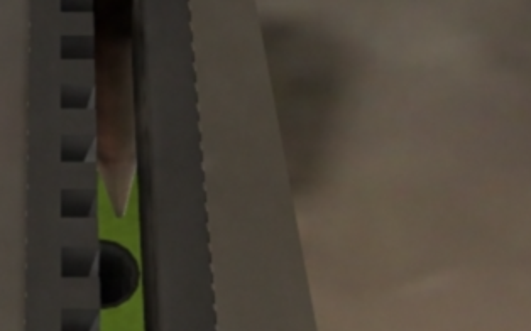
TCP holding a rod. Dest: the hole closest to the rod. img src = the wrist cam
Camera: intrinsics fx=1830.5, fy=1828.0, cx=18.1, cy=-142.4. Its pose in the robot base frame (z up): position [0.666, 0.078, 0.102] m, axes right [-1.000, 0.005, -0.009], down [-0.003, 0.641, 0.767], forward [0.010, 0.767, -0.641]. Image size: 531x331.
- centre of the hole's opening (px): [101, 273]
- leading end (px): [119, 213]
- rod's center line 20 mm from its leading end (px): [114, 113]
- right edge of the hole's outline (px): [135, 276]
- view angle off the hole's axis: 27 deg
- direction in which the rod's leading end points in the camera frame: [0.07, 0.54, 0.84]
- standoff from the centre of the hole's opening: 3.9 mm
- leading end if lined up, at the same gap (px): [103, 251]
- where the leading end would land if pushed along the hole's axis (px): [117, 236]
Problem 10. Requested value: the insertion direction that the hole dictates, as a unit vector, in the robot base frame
[0.00, 1.00, 0.00]
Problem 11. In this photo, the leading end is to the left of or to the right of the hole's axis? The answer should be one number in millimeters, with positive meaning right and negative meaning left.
1.2
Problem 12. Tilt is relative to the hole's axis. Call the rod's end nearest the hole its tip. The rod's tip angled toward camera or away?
away
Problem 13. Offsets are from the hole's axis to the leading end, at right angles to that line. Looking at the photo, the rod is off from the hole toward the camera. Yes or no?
No
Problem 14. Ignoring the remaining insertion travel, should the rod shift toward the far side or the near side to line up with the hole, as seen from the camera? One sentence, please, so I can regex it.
It should shift toward the near side.
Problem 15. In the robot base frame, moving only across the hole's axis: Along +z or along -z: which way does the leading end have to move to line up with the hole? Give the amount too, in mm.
3.6 mm +z
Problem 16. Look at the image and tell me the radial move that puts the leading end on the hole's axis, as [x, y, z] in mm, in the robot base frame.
[1.5, 0.0, 3.6]
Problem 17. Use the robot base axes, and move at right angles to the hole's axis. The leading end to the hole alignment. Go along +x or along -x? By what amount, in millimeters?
1.5 mm +x
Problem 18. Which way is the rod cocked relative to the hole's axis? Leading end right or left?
right
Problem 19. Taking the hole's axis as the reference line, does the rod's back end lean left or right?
left
